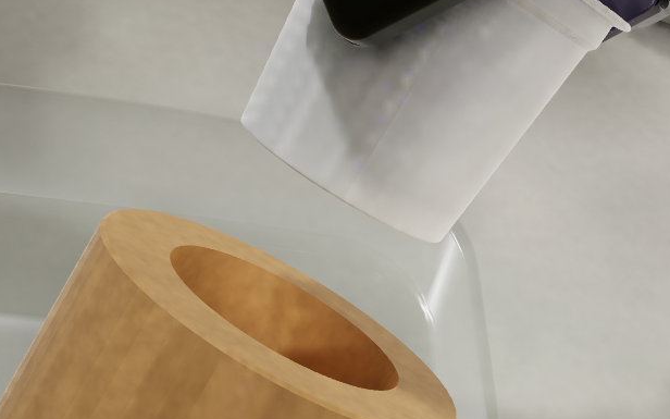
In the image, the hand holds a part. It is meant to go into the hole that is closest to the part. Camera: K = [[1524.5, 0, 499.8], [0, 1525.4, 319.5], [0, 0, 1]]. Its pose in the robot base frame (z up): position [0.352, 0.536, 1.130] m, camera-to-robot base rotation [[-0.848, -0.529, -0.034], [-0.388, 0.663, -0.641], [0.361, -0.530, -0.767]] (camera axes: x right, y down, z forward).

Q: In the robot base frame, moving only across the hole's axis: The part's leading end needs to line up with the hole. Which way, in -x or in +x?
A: -x
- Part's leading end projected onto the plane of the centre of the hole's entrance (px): (268, 304)
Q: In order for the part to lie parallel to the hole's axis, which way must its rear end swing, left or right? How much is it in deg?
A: 1° left
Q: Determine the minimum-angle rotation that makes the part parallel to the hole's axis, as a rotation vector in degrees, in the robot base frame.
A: [-1, 0, 0]
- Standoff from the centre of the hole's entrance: 2.31 cm
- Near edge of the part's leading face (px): (331, 195)
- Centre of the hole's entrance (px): (286, 316)
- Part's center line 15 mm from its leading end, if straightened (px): (391, 97)
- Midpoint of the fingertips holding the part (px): (380, 27)
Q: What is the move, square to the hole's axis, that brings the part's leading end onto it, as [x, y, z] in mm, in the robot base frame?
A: [-3.6, 0.1, 0.1]
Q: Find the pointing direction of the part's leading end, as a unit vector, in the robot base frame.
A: [0.01, 0.65, -0.76]
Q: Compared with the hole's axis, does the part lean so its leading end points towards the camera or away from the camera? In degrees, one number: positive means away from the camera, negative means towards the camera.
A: -1
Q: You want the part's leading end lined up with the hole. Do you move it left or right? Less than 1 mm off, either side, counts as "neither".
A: Right
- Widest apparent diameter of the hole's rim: 262 px
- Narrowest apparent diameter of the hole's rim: 67 px
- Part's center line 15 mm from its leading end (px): (392, 98)
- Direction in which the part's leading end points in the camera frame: [-0.53, 0.83, 0.16]
